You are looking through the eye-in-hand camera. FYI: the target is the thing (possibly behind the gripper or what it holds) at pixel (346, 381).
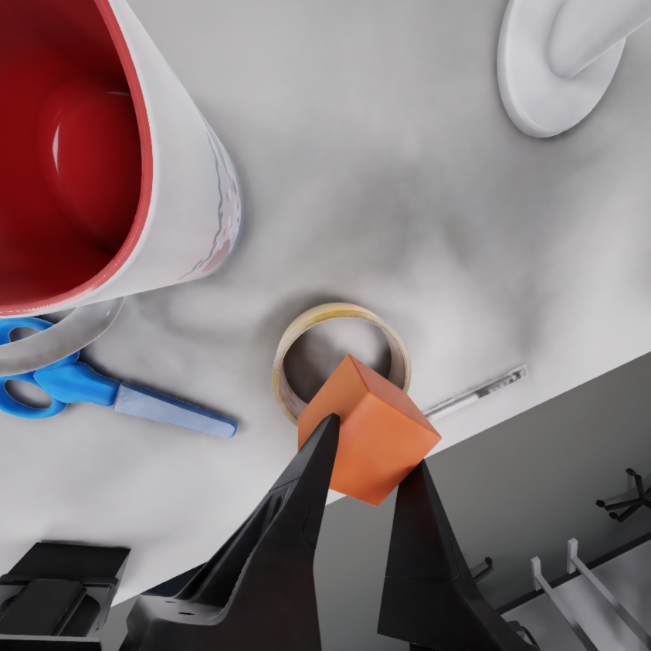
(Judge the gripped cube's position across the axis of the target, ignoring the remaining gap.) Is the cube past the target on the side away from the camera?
Yes
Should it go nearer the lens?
Yes
